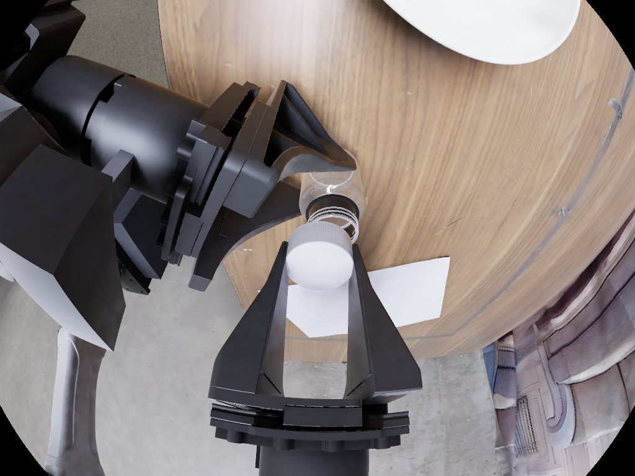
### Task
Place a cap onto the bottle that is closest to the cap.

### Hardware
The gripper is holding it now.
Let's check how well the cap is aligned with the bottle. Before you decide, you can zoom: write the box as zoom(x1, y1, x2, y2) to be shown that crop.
zoom(260, 170, 400, 310)
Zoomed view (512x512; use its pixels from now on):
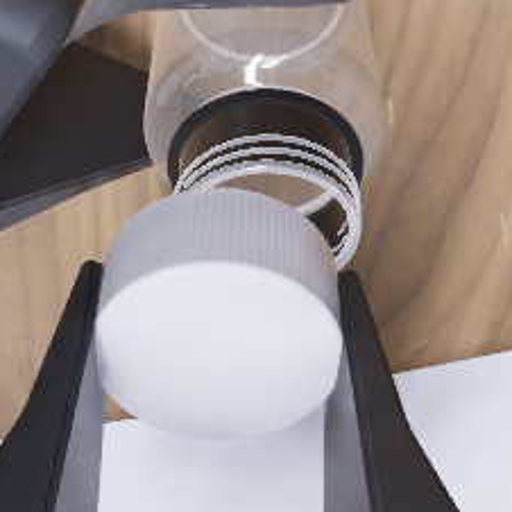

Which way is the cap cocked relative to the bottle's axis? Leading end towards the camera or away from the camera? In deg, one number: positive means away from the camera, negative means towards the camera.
9

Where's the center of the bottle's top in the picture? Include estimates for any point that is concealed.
(266, 236)

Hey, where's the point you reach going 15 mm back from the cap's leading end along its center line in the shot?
(212, 344)

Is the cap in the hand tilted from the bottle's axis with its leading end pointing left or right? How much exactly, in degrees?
0°

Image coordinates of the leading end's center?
(215, 277)

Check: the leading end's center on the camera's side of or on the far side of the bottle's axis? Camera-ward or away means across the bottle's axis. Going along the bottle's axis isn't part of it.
Camera's side

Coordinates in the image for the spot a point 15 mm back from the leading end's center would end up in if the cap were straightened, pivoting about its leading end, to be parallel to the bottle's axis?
(212, 354)

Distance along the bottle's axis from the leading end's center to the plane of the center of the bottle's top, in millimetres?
13.5 mm

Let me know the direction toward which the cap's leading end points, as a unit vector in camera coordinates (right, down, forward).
[0.04, -0.63, 0.77]

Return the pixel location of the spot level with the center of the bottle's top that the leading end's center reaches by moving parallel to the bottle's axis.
(217, 215)

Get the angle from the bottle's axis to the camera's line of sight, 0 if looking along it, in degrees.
47°
